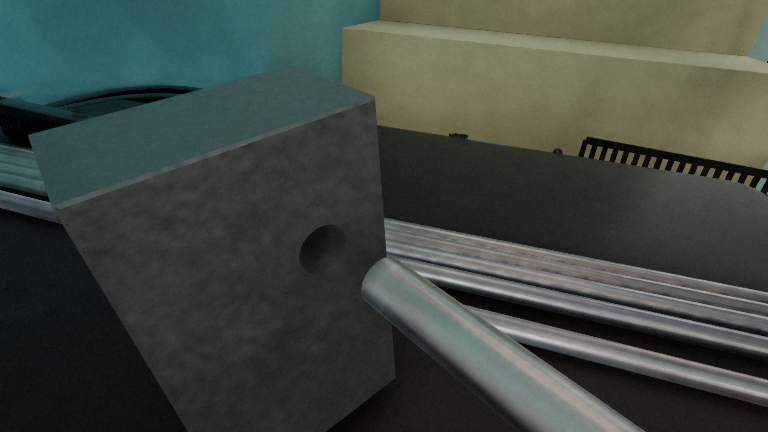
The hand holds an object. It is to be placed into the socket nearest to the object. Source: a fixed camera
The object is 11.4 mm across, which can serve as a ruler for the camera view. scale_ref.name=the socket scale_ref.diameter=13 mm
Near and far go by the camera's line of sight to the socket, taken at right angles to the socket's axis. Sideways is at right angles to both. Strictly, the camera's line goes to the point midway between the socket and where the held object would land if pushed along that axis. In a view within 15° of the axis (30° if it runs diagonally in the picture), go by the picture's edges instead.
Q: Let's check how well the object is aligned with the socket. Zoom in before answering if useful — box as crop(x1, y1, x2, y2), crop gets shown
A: crop(310, 120, 590, 400)
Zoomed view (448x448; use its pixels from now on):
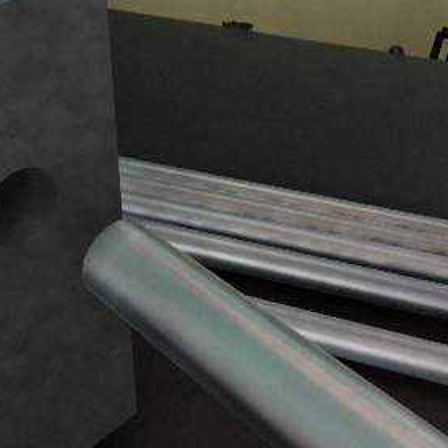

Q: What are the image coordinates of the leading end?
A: [115, 255]

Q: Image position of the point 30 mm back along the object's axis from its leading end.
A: [291, 392]

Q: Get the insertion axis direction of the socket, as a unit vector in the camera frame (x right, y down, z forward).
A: [-0.64, -0.41, 0.65]

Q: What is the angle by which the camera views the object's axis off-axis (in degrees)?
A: 53.2 degrees

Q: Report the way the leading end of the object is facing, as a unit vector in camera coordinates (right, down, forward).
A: [-0.64, -0.39, 0.66]

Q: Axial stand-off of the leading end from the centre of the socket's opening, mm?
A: 17 mm

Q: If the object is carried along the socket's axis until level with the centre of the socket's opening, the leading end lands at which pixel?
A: [44, 198]

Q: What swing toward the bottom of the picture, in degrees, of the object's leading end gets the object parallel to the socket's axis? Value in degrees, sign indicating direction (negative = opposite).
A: -0.9

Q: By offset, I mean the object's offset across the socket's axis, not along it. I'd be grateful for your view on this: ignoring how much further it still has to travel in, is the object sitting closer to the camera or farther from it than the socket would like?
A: farther

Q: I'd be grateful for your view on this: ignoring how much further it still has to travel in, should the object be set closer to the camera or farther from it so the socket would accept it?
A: closer
